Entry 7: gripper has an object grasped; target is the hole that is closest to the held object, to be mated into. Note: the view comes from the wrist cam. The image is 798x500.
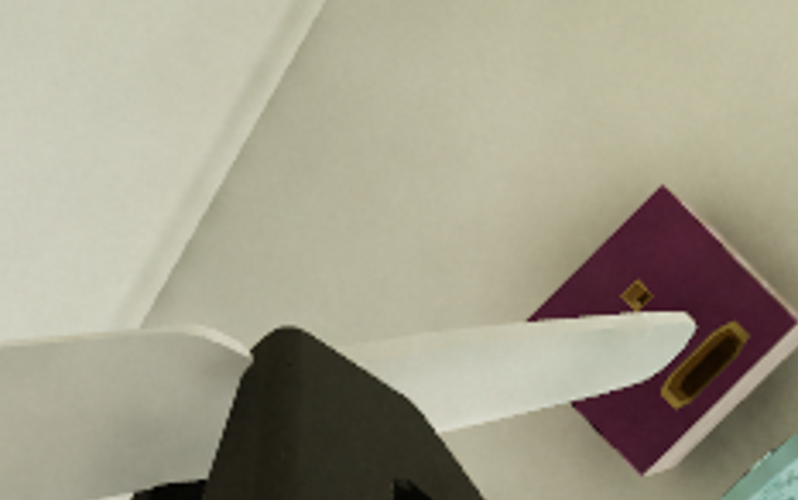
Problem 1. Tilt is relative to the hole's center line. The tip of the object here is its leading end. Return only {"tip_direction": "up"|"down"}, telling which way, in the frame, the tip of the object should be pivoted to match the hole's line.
{"tip_direction": "down"}
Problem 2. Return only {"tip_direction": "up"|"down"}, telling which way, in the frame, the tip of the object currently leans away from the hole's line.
{"tip_direction": "up"}
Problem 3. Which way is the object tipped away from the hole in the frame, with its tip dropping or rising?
rising
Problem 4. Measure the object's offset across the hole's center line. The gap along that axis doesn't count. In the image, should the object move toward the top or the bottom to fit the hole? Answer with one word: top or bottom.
bottom
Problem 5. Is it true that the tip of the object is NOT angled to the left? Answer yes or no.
yes
